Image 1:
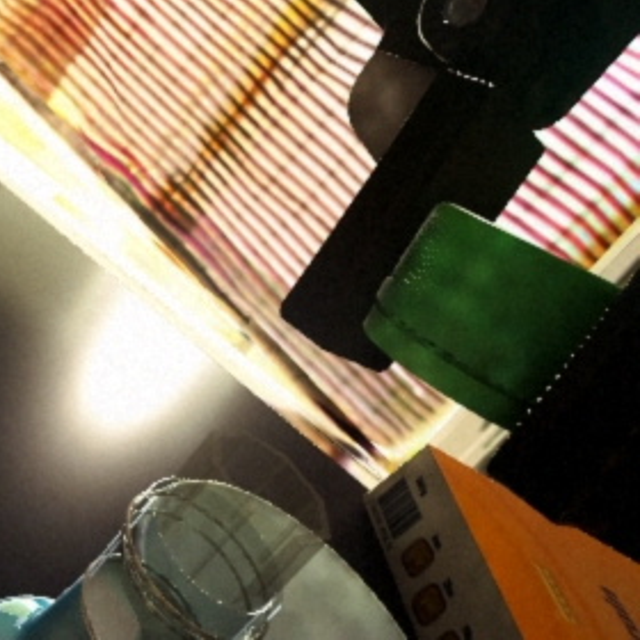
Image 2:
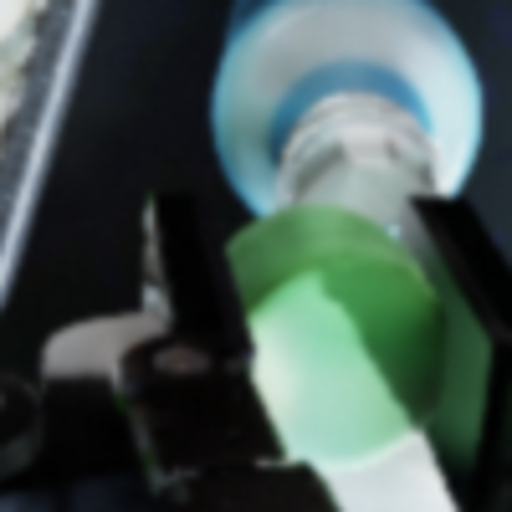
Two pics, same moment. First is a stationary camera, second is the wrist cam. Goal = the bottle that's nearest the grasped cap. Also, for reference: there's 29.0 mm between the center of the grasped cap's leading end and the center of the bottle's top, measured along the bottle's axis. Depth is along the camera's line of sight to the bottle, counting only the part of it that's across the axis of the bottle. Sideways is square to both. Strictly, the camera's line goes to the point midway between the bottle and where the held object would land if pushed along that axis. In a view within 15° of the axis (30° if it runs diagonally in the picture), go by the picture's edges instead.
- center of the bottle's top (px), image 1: (269, 482)
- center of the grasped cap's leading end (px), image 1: (457, 381)
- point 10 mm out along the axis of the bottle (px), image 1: (313, 433)
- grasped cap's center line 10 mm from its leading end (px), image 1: (503, 312)
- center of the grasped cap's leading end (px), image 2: (308, 306)
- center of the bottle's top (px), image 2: (368, 229)
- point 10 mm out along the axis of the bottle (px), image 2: (373, 252)
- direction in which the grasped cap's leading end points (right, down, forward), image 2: [-0.03, -0.27, 0.96]
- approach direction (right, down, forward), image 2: [0.14, -0.26, 0.96]
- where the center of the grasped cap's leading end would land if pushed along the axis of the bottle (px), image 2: (305, 231)
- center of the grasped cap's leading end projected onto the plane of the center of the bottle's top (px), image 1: (311, 533)
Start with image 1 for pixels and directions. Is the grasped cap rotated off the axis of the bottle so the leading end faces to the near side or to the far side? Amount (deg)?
4° to the near side
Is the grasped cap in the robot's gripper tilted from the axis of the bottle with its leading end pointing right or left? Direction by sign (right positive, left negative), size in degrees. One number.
9
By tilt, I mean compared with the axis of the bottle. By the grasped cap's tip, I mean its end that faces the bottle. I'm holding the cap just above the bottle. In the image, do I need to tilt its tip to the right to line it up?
No
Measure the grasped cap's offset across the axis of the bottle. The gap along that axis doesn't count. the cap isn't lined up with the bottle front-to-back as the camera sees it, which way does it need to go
back, away from the camera
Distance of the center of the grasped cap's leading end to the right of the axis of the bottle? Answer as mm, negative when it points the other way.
8
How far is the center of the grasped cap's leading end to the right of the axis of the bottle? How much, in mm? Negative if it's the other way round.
8
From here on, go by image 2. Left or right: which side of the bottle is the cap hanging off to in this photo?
left
